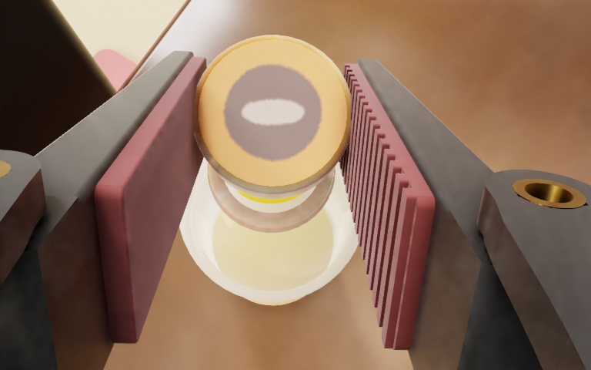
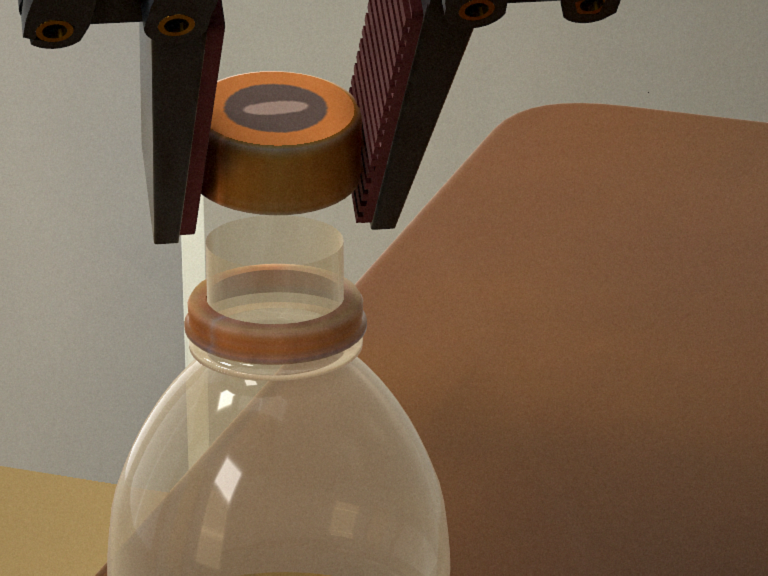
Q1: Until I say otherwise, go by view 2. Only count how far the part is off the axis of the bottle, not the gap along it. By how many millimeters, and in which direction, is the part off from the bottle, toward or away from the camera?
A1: 1.9 mm away from the camera
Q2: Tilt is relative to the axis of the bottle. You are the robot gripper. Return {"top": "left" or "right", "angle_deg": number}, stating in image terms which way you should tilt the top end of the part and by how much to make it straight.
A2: {"top": "left", "angle_deg": 2}
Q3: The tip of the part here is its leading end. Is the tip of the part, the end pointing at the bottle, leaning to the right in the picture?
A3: No
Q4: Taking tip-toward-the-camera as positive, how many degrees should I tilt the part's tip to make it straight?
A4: 8 degrees
